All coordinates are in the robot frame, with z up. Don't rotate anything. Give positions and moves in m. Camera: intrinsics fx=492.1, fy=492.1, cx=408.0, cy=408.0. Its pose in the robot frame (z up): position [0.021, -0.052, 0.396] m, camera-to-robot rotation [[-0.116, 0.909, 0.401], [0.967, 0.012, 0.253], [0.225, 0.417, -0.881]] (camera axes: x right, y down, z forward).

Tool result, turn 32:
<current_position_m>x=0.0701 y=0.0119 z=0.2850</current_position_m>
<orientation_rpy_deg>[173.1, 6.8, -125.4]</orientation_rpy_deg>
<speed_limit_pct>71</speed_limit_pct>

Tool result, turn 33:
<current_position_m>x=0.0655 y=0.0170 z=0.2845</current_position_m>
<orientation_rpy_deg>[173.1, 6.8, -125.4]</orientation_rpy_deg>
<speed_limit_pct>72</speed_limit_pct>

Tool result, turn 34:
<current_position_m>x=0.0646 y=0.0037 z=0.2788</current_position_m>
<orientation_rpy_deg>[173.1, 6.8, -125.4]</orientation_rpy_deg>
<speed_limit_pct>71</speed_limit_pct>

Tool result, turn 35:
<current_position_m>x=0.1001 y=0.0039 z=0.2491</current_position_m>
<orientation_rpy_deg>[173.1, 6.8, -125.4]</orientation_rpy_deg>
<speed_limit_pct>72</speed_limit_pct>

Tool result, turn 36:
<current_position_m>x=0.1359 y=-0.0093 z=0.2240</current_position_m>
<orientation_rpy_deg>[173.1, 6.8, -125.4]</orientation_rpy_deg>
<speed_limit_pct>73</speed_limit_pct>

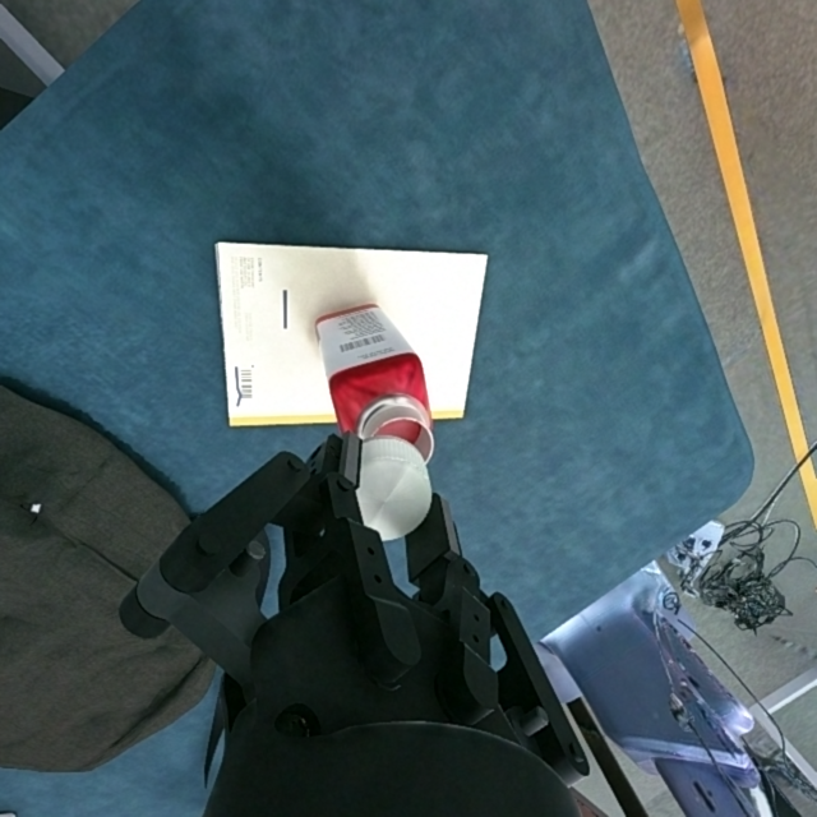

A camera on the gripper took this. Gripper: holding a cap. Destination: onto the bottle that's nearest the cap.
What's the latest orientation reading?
[173.1, 6.8, -125.4]
